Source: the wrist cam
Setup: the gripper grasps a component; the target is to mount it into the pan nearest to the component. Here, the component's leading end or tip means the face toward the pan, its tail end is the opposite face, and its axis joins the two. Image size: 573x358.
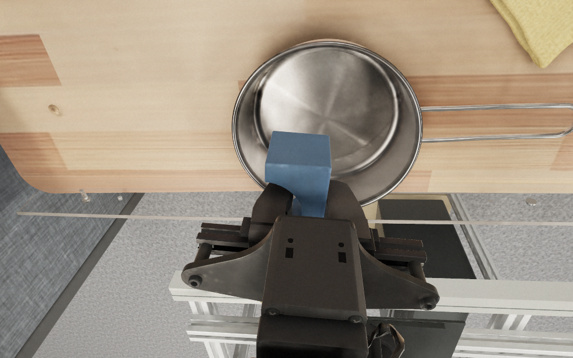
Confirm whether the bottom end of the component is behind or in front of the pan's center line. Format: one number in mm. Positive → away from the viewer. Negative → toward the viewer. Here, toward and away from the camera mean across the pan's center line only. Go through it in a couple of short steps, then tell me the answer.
Leading end at [297, 179], pan at [324, 139]
Gap along the axis ≈ 1.8 mm
Pushed straight in, it lands at [297, 177]
Its miss has a component of 39.8 px away from the viewer
Scale that way ≈ 1.54 px/mm
Offset = 39.8 / 1.54 = 25.8 mm
Answer: 25.8
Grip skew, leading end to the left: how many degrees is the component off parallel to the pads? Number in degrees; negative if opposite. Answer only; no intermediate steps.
0
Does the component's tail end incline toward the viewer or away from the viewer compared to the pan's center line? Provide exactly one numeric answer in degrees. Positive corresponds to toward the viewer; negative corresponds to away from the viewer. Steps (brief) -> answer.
Leading end at [297, 179]
20 mm back along its center line: [295, 202]
If it were straight, that would be at [294, 202]
The difference has a component of 0.4 px away from the viewer
At about 1.48 px/mm, that's 0.4 / 1.48 = 0.3 mm
Its tail end leans asin(0.3 / 20) = 1° that way, so its leading end points toward the viewer
Answer: -1
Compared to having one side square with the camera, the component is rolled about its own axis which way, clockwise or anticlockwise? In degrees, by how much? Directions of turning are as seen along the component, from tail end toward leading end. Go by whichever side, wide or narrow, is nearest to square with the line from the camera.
0°
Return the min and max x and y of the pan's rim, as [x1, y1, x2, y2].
[236, 47, 417, 208]
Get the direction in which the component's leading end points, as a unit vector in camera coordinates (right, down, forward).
[0.07, -0.60, 0.80]
